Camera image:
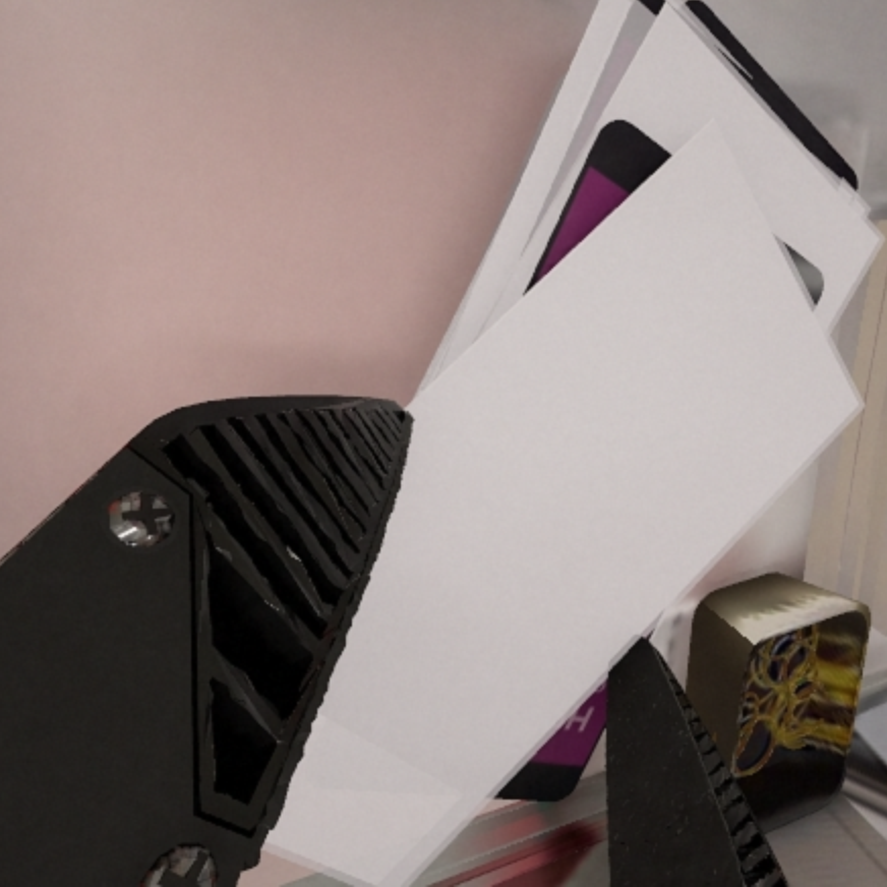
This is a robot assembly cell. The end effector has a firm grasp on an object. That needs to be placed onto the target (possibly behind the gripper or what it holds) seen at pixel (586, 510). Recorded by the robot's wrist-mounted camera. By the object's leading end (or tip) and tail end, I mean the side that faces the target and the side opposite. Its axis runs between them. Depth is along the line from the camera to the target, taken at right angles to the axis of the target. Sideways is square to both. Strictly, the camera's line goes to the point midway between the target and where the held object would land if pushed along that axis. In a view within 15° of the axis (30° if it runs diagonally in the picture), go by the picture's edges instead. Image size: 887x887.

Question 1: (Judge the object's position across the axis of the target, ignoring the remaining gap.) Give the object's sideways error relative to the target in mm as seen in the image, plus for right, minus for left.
-13 mm

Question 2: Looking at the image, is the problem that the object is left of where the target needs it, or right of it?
It's left of it.

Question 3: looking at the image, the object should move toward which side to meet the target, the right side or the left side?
the right side

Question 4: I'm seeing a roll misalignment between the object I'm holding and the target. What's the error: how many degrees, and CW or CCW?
22° CW

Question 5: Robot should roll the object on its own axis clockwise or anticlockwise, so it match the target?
anticlockwise
